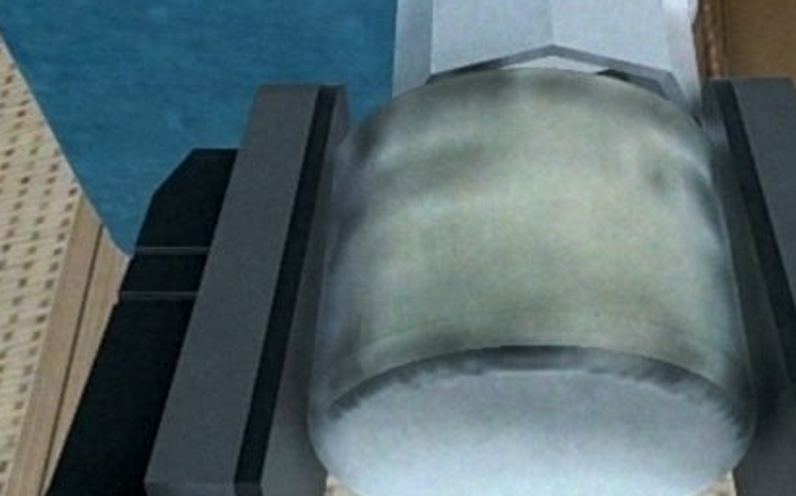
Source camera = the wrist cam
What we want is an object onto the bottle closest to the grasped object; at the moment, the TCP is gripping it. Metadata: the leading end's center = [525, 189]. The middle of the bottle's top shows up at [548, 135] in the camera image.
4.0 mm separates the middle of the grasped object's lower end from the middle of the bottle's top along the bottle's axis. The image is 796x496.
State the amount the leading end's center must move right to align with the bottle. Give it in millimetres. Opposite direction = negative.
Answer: 2.1

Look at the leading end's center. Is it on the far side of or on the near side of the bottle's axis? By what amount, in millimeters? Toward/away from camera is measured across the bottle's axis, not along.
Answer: Far side, 1.5 mm

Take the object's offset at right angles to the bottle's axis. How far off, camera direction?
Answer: 1.5 mm too far from the camera.

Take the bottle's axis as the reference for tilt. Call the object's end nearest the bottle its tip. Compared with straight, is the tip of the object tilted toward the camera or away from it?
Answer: The tip is tilted 5° away from the camera.

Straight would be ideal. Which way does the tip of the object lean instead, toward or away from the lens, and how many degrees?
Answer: Away from the lens, 5°
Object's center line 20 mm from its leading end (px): [531, 436]
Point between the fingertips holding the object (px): [525, 212]
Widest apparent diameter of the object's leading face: 393 px
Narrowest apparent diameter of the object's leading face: 223 px
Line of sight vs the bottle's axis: 59°
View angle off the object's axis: 57°
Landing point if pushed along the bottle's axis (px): [523, 145]
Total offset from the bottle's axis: 2.6 mm
